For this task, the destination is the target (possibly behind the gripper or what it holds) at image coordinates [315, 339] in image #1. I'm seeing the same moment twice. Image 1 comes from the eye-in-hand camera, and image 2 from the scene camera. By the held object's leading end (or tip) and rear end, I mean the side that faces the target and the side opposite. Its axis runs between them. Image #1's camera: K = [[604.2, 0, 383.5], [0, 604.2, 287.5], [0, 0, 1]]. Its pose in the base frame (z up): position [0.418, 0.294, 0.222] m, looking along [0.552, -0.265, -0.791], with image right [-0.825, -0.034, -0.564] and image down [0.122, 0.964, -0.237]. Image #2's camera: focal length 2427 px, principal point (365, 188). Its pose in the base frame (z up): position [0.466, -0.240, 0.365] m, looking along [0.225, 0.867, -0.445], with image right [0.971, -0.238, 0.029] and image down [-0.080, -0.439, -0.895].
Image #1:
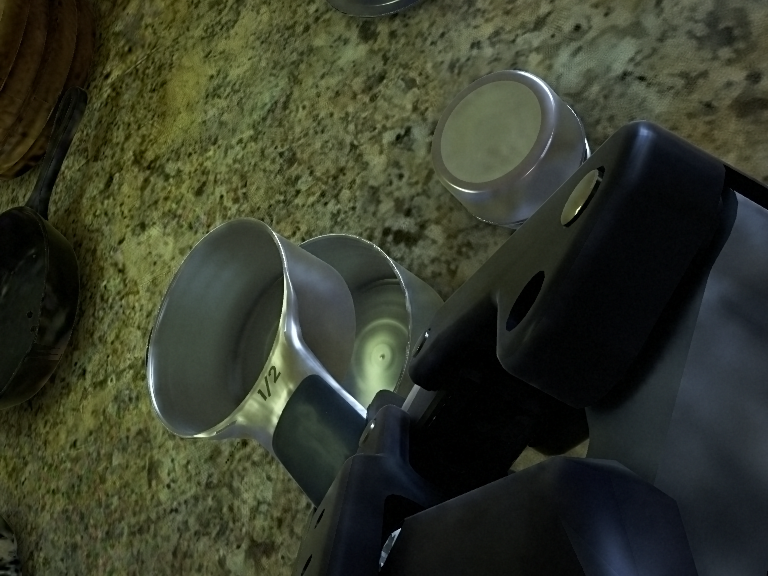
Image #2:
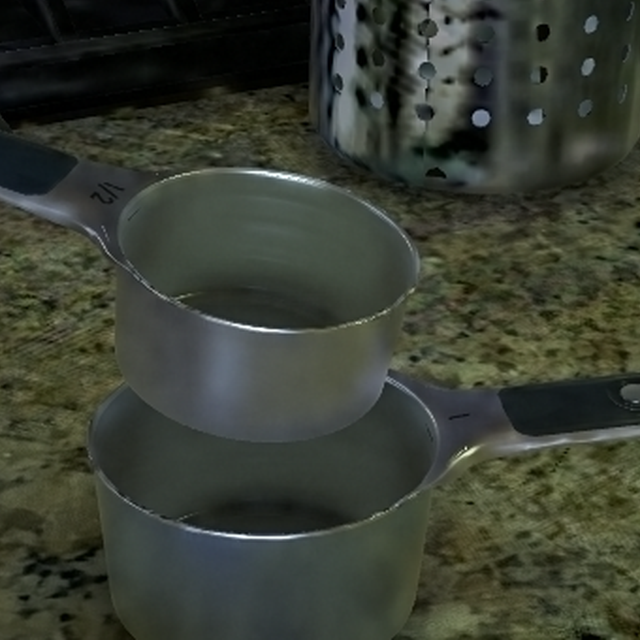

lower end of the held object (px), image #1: (291, 347)
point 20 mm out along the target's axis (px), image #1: (279, 330)
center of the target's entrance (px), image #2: (265, 434)
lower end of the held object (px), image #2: (249, 365)
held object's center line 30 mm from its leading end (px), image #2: (265, 261)
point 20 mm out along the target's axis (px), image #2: (266, 364)
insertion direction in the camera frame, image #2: [-0.03, 0.90, 0.45]
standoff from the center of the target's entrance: 16.4 mm
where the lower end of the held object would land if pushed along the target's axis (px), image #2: (248, 423)
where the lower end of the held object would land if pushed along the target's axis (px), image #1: (320, 354)
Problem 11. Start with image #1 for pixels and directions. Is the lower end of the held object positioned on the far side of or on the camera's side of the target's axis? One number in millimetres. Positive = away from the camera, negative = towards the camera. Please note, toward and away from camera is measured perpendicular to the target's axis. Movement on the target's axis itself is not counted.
-4.3
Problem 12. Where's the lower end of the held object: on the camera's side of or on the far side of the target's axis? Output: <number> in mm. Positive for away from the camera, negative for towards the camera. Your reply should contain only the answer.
-4.3
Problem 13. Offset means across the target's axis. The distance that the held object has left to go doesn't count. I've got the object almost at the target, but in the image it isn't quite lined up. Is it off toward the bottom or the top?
bottom
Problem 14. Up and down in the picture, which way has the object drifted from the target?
Down
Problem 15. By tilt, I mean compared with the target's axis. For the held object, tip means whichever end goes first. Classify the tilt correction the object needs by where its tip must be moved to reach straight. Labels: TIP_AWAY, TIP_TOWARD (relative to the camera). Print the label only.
TIP_AWAY
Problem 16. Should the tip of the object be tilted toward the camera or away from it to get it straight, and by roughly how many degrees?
Away from the camera, 7°
